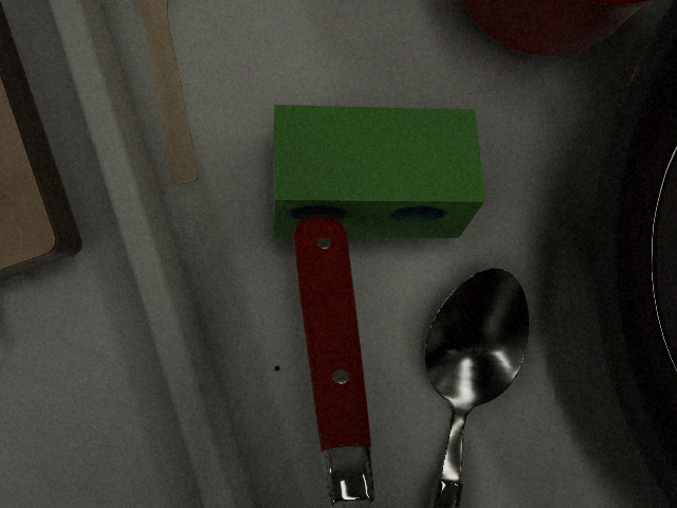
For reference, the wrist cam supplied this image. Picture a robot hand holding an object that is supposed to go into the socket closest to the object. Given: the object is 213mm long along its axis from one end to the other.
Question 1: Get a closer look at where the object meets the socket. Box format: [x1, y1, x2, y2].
[140, 170, 390, 420]
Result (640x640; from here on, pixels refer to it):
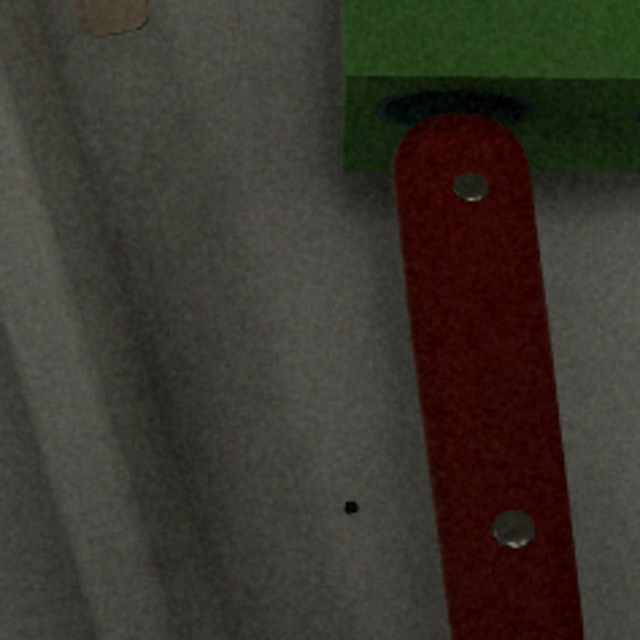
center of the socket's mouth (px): [454, 110]
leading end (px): [454, 121]
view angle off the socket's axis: 66°
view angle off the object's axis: 48°
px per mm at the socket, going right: 7.0
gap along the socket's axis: 3.3 mm
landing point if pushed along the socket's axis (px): [453, 99]
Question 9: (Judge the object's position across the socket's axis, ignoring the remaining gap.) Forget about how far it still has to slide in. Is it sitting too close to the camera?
Yes
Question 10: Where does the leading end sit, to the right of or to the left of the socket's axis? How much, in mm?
0.0 mm
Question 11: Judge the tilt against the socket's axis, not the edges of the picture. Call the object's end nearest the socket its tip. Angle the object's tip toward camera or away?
toward
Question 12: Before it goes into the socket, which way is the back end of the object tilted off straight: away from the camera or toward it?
The back end is tilted 19° toward the camera.
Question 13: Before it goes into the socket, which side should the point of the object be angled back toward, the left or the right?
It should be angled back toward the right.
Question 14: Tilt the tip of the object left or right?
Right
